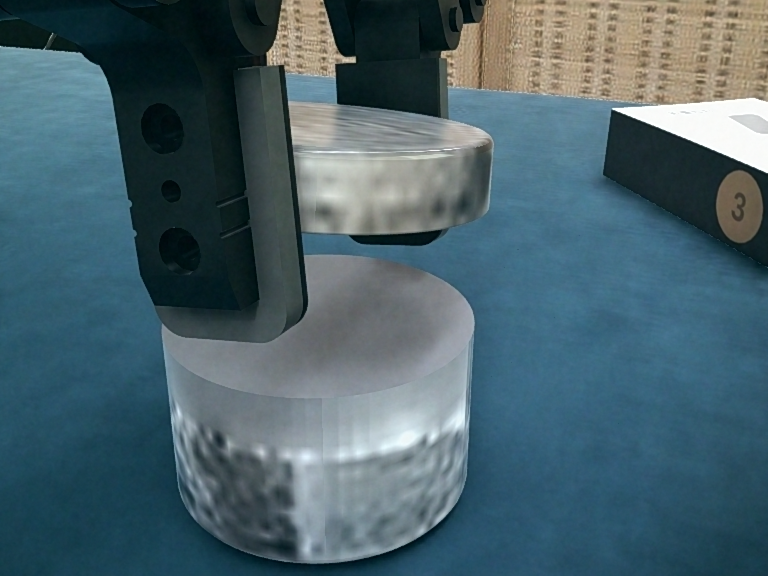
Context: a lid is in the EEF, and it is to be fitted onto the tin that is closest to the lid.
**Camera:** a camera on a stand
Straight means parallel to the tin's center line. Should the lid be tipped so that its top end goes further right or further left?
left

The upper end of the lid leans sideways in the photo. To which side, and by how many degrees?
Right, 5°

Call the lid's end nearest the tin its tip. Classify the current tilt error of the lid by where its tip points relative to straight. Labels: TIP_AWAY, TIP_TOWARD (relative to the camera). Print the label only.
TIP_TOWARD

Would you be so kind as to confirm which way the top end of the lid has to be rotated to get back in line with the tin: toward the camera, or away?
Toward

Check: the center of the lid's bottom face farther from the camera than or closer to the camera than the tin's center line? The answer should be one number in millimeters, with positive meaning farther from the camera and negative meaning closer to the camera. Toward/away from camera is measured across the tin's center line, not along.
-0.3
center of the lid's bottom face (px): (314, 191)
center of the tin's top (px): (319, 315)
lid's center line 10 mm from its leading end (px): (317, 134)
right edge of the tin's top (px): (473, 310)
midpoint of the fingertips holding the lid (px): (330, 270)
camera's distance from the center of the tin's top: 16.8 cm
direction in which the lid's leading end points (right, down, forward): [-0.08, 0.95, 0.30]
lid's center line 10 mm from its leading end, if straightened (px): (313, 135)
